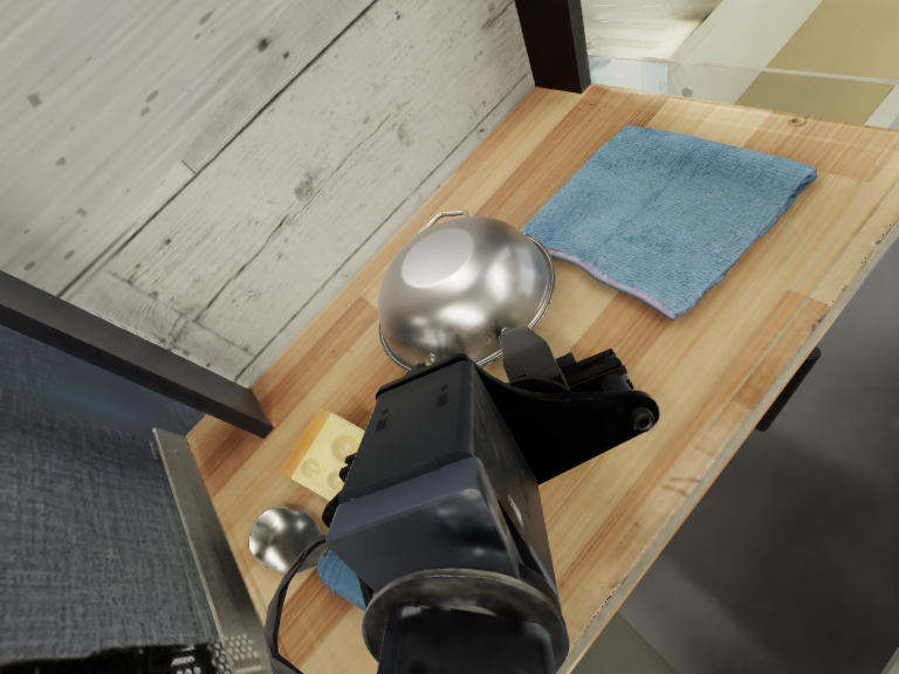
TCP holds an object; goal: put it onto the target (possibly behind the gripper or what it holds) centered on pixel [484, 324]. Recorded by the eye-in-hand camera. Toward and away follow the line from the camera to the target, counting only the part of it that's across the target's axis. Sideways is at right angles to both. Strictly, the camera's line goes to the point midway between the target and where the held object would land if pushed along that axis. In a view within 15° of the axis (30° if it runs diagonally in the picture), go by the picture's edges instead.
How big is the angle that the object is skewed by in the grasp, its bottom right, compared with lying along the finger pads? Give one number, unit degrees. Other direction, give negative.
-1

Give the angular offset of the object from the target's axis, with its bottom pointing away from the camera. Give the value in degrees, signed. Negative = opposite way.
-8

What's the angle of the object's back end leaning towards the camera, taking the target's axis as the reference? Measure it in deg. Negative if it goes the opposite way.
-8

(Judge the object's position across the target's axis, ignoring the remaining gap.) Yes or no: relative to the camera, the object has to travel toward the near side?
No
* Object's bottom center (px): [465, 294]
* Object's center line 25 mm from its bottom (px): [444, 260]
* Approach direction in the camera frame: [0.39, 0.46, 0.80]
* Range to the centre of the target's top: 24.6 cm
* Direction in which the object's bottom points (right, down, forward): [0.42, 0.57, 0.70]
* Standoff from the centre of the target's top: 34.1 mm
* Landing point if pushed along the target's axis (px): [486, 326]
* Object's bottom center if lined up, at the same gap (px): [463, 291]
